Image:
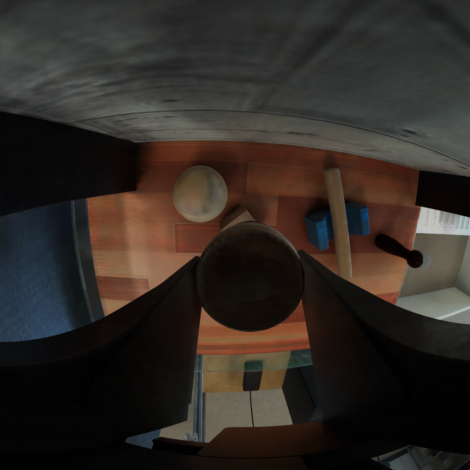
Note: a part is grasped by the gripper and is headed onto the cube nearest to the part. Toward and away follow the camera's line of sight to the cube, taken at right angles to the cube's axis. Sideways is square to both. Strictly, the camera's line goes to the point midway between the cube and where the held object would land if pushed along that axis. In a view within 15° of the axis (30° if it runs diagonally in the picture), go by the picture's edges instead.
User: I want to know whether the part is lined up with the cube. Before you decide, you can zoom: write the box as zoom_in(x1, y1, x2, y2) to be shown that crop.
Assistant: zoom_in(180, 200, 340, 360)
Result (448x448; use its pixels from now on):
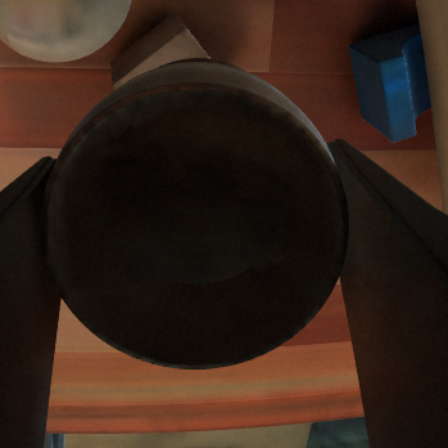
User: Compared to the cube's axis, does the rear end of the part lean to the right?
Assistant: No
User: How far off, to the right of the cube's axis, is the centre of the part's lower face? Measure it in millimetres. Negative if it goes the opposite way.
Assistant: -0.5
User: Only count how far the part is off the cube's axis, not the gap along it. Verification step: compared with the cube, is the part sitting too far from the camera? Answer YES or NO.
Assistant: NO
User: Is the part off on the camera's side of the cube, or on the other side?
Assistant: the camera's side
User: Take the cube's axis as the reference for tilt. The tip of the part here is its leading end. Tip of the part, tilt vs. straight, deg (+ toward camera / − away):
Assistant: -9°
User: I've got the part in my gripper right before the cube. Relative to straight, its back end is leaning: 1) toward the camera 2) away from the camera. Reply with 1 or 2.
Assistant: 1
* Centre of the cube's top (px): [177, 93]
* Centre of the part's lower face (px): [198, 146]
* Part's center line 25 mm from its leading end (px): [196, 177]
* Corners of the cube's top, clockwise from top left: [111, 84], [186, 27], [242, 102], [169, 156]
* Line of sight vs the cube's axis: 17°
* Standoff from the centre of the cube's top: 49.7 mm
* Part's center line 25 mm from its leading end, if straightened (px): [216, 190]
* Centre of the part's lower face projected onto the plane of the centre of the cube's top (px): [173, 88]
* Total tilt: 11°
